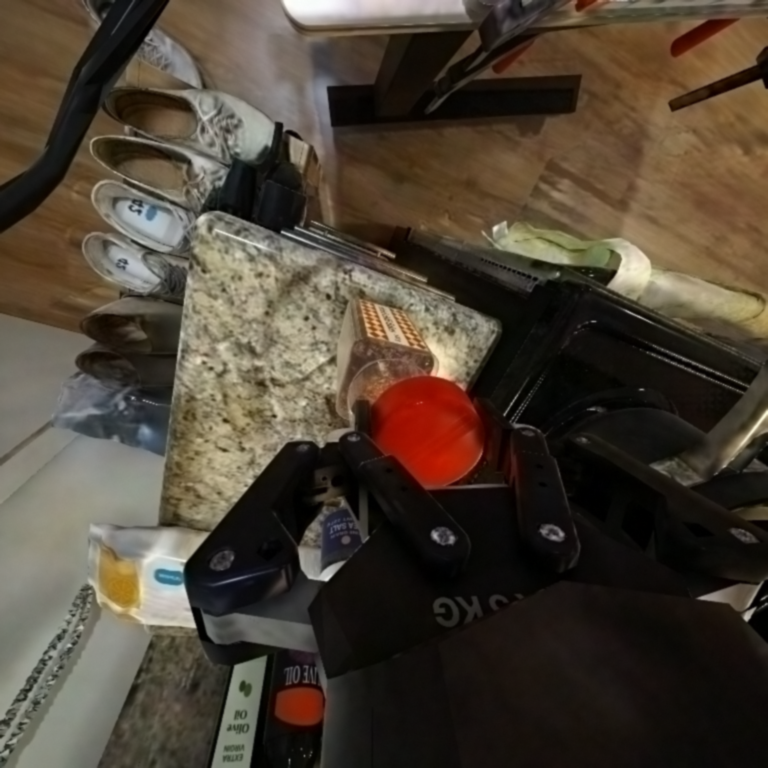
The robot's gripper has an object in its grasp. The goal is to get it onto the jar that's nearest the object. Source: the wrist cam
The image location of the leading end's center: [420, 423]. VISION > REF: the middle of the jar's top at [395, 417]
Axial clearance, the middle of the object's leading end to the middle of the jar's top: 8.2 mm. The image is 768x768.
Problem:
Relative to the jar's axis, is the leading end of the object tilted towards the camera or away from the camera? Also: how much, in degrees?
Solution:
2° away
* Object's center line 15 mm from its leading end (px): [425, 440]
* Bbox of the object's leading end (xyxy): [367, 375, 473, 463]
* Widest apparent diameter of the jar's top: 91 px
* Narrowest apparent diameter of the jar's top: 74 px
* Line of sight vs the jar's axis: 36°
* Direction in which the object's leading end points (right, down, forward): [-0.08, -0.47, 0.88]
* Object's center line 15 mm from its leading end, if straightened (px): [427, 440]
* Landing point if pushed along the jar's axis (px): [417, 414]
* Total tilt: 3°
